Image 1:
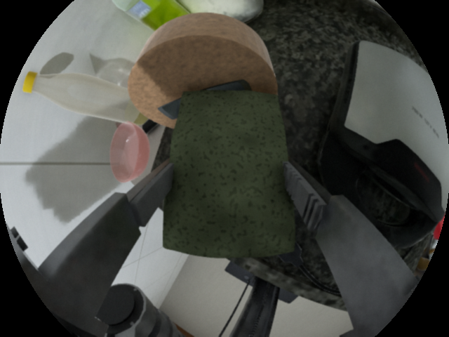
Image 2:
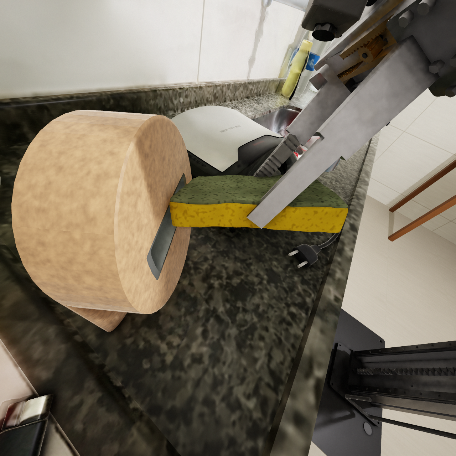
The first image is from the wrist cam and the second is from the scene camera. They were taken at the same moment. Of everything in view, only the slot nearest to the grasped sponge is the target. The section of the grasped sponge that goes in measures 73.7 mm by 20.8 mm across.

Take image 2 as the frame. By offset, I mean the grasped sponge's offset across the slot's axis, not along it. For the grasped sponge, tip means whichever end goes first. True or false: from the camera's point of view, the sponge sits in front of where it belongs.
False
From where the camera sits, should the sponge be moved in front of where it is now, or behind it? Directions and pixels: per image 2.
in front
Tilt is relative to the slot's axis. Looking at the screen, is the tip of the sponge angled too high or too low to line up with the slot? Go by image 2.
Too low
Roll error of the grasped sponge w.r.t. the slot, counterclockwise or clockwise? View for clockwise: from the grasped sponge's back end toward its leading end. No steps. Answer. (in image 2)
Clockwise
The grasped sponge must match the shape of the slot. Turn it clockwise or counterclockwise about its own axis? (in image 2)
Counterclockwise
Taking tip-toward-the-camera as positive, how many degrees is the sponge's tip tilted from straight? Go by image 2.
-3 degrees
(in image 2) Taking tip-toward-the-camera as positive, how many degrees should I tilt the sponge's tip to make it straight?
3 degrees
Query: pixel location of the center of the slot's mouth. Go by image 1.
[201, 101]
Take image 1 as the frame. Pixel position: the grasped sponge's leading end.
[229, 97]
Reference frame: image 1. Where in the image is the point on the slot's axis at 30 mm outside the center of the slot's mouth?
[199, 132]
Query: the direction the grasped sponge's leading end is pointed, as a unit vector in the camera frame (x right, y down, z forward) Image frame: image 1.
[0.02, -0.96, 0.28]
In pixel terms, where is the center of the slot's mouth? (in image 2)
[172, 217]
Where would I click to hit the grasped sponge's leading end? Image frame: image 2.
[186, 195]
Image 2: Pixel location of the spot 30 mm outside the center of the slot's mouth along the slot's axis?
[213, 221]
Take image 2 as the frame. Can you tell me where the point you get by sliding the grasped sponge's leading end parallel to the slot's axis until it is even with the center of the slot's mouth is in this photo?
[181, 195]
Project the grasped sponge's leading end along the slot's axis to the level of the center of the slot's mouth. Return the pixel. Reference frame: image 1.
[229, 93]
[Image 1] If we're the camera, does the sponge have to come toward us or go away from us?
away from us
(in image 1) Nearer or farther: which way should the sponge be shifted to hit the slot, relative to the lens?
Farther
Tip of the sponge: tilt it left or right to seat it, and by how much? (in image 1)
Left by 2°
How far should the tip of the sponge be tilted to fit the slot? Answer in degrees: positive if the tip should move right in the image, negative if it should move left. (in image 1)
-2°
